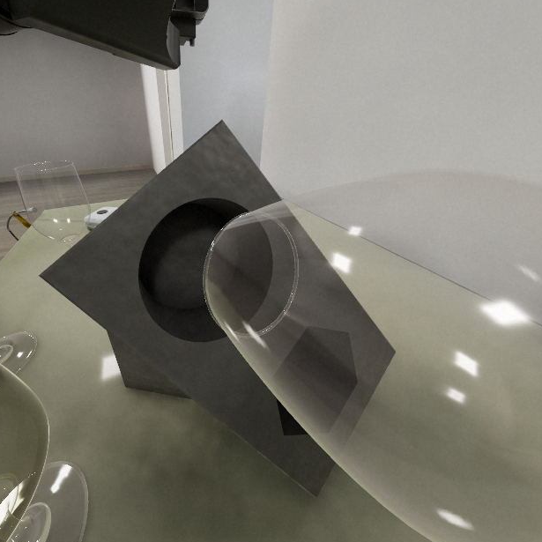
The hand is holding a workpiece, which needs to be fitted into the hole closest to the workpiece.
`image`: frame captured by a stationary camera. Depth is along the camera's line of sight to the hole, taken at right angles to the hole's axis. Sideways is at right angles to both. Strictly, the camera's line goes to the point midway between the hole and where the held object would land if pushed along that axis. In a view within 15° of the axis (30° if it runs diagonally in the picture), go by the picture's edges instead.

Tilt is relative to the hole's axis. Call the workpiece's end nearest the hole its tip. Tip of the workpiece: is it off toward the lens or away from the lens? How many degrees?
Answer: Toward the lens, 7.5°
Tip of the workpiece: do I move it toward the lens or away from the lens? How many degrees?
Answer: Away from the lens, 7.5°
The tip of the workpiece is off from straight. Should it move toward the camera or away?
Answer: away
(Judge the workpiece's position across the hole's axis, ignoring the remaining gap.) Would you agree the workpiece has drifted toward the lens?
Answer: No
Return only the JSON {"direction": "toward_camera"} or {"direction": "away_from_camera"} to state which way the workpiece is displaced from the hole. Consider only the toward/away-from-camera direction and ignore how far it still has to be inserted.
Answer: {"direction": "away_from_camera"}
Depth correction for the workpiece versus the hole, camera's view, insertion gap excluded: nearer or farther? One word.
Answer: nearer
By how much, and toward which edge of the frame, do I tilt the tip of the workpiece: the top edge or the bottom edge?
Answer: 6.3° toward the top edge
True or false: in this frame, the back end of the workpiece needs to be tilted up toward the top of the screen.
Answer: False
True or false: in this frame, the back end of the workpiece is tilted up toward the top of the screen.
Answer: True
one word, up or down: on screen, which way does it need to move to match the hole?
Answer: down
